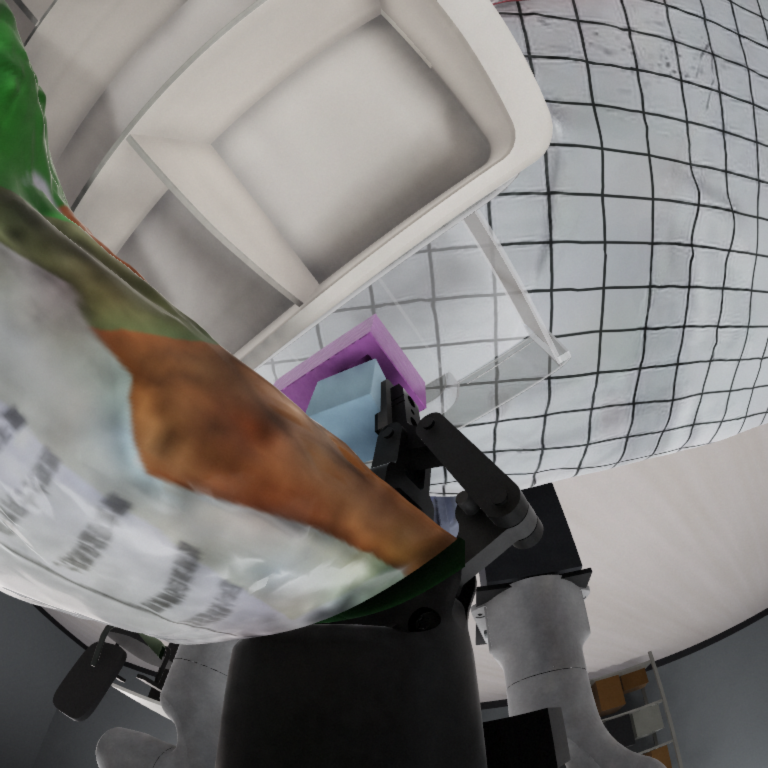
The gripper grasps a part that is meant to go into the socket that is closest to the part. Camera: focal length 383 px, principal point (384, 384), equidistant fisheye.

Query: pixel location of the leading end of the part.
(360, 396)
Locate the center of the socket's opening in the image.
(361, 394)
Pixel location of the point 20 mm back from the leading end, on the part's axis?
(356, 417)
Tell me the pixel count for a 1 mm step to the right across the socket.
1.8
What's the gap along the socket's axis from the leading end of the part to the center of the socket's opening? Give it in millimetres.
8.3 mm
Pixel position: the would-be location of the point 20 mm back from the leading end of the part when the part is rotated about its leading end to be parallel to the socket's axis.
(355, 415)
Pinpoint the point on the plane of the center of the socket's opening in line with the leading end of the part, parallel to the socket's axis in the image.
(362, 388)
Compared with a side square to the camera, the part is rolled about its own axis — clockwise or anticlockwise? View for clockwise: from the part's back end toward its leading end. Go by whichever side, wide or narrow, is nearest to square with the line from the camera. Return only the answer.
Anticlockwise
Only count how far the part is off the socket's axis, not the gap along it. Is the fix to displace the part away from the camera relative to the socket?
Yes
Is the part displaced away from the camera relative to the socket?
No
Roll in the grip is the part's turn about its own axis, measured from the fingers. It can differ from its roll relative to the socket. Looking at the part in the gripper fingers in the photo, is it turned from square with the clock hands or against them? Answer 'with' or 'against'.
with
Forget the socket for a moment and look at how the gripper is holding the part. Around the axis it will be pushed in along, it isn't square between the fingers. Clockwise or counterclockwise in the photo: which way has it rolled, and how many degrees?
clockwise, 9 degrees
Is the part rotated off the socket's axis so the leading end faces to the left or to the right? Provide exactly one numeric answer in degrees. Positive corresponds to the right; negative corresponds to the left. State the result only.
-1
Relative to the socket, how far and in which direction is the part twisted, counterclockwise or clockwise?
It's twisted 10° clockwise.
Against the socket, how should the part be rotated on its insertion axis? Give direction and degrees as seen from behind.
Anticlockwise 10°
